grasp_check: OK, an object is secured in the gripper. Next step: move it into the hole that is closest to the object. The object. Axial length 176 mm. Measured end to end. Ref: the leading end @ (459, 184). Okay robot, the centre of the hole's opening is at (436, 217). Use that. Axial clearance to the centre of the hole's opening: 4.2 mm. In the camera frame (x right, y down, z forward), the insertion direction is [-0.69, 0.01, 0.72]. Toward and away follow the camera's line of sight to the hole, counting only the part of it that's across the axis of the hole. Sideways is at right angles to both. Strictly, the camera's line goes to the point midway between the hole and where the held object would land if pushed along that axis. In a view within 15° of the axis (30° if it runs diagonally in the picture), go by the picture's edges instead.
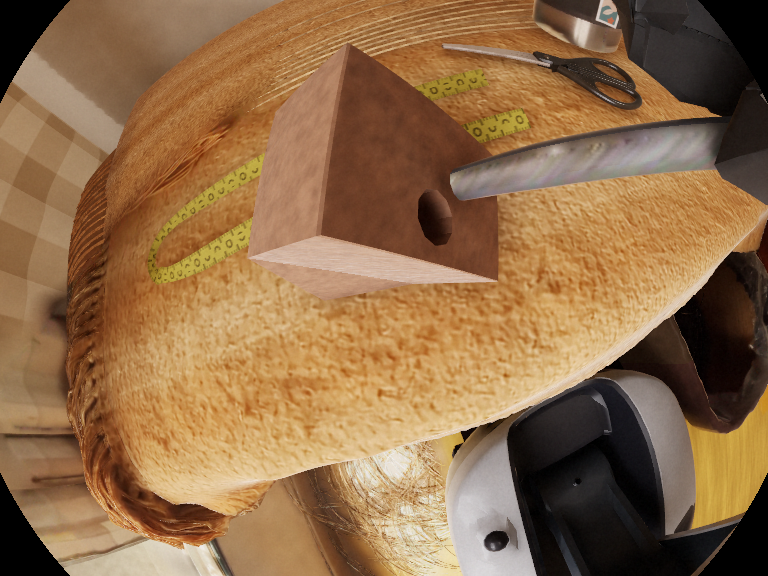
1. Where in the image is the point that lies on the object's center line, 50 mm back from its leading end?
(633, 150)
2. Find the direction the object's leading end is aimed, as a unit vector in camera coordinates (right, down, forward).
[-0.69, 0.02, 0.72]
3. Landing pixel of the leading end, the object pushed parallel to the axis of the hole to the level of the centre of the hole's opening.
(447, 187)
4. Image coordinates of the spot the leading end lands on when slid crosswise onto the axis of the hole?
(449, 214)
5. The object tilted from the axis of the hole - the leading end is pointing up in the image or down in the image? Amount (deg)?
Down, 1 degree
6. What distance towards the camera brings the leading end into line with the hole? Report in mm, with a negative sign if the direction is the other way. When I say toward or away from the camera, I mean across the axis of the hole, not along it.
9.5
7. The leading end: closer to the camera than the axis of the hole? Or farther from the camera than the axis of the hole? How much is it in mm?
Farther, 9.5 mm
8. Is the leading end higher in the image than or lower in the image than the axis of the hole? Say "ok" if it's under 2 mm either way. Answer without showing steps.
Higher
